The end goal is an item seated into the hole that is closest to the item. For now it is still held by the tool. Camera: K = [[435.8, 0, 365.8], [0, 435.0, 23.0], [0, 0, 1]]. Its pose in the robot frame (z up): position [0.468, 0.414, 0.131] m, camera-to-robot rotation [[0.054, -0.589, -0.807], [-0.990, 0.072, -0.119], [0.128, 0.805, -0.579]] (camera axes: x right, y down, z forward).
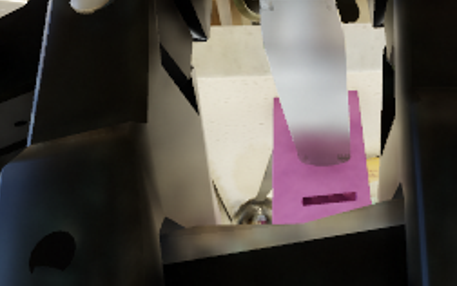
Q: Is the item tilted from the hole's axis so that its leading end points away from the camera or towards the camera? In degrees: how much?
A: 0 degrees
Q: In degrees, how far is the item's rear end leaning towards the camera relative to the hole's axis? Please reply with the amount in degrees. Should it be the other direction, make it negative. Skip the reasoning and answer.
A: 0
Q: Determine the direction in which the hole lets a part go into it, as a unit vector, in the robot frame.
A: [-1.00, 0.00, 0.00]
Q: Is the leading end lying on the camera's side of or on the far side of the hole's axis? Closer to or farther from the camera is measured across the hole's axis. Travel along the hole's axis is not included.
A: far side
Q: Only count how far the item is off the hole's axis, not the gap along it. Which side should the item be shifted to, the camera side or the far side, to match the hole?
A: The camera side, 13 mm.
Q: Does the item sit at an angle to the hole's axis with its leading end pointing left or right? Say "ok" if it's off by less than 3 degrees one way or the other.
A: ok
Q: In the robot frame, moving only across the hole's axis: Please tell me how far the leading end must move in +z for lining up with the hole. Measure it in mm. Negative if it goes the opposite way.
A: 13
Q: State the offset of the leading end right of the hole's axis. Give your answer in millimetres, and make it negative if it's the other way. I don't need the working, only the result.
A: -1
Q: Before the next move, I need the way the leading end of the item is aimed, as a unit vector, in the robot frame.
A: [-1.00, -0.02, 0.00]
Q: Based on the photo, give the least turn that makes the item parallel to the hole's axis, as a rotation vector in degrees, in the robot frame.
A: [0, 0, -1]
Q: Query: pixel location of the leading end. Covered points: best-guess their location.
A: (325, 165)
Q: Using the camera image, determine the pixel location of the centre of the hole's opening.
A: (329, 198)
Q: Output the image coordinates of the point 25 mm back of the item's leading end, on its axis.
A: (323, 148)
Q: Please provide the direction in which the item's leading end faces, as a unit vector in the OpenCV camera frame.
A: [-0.03, 0.59, 0.81]
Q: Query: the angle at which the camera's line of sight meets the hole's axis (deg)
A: 14
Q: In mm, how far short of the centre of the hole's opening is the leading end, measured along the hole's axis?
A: Can't tell exactly from nearly end-on: roughly 16 to 44 mm. A look from the side would settle it.
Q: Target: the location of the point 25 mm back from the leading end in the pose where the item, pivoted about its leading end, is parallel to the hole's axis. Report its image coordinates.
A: (324, 148)
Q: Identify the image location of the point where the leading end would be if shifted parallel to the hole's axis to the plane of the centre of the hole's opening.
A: (326, 176)
